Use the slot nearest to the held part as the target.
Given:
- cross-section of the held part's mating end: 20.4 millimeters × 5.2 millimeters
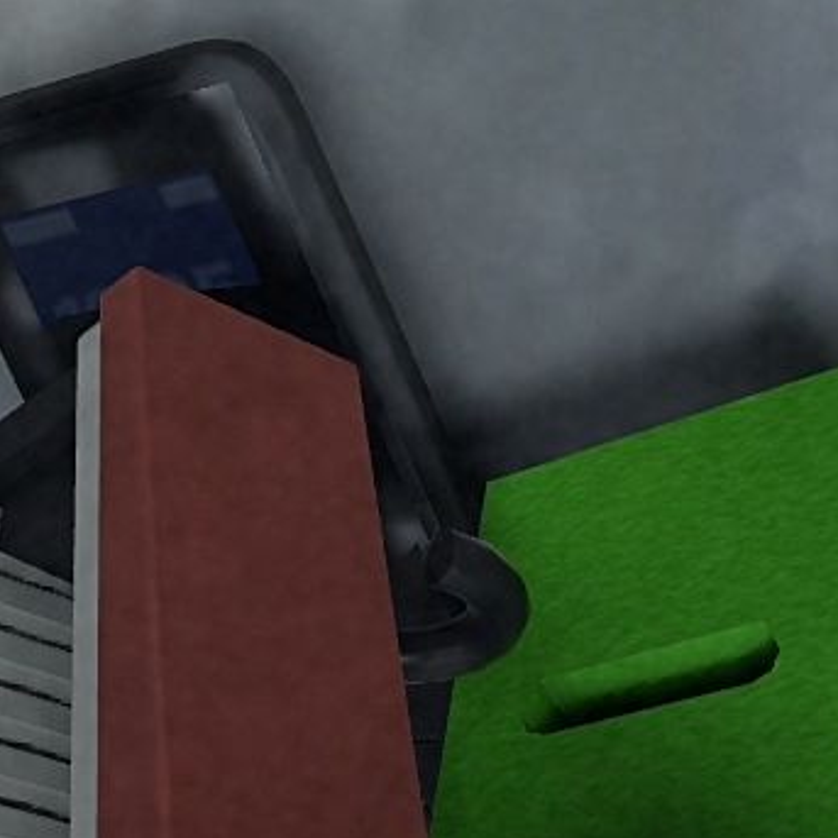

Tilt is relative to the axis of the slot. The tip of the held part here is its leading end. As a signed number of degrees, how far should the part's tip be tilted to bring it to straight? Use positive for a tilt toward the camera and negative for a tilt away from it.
+8°
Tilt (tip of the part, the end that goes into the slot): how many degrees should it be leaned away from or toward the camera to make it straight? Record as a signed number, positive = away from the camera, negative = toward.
-8°
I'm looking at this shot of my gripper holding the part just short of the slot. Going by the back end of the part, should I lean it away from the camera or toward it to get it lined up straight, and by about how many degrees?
Away from the camera, 8°
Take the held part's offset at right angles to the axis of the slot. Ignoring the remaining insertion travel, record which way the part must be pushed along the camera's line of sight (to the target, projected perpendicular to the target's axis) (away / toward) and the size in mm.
Toward, 4.1 mm
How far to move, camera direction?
4.1 mm toward the camera.
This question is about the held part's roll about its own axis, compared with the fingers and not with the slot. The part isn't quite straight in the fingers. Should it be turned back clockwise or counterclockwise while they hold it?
It should be turned back counterclockwise, 2 degrees.
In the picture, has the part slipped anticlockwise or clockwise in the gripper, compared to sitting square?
clockwise
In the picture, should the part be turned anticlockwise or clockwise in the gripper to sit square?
anticlockwise
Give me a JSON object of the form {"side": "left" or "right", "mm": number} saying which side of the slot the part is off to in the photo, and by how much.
{"side": "left", "mm": 8.5}
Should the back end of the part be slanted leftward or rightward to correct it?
It should be slanted rightward.
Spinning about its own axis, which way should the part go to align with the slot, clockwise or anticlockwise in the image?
It should go anticlockwise.
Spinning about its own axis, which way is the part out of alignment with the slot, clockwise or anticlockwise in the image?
It's out clockwise.
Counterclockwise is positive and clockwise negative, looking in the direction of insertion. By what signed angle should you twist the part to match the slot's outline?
+4°
